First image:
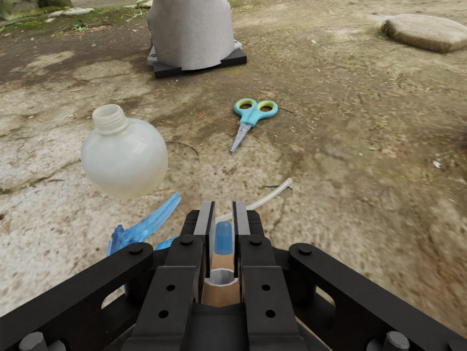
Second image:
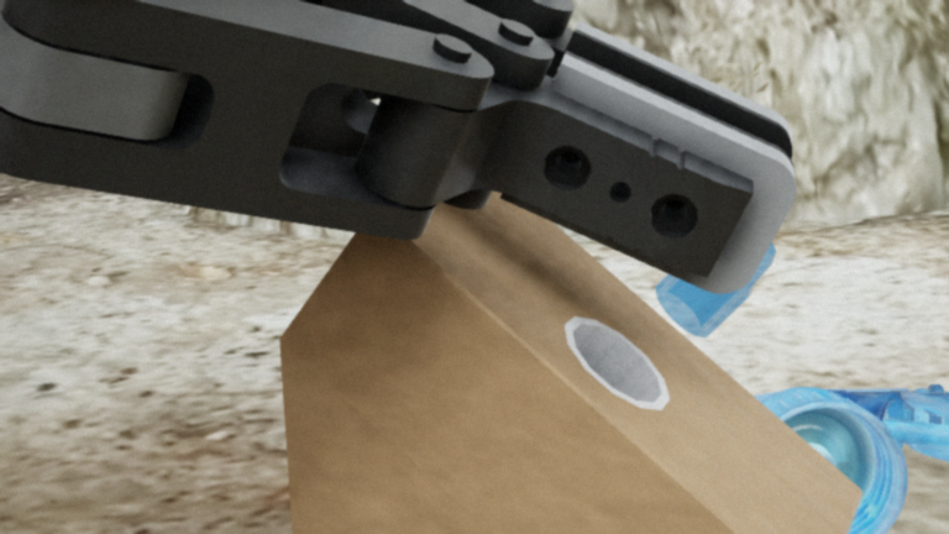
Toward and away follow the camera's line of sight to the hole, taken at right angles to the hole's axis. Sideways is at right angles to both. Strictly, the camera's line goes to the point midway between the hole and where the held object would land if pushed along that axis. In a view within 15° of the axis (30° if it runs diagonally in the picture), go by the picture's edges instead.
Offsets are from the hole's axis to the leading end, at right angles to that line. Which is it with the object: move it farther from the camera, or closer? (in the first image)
Move it closer to the camera, 2.0 mm.
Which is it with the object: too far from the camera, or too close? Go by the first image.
Too far from the camera, 2.0 mm.
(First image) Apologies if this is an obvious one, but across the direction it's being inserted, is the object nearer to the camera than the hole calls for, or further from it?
further
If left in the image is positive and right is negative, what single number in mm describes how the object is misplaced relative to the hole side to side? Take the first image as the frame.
-1.6 mm
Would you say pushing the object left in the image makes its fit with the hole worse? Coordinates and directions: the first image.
No
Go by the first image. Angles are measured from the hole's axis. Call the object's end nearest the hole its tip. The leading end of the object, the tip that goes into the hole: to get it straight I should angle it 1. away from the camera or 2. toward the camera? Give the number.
1
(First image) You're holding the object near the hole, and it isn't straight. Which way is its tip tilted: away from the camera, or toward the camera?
toward
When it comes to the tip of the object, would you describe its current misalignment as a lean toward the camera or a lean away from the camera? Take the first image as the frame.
Toward
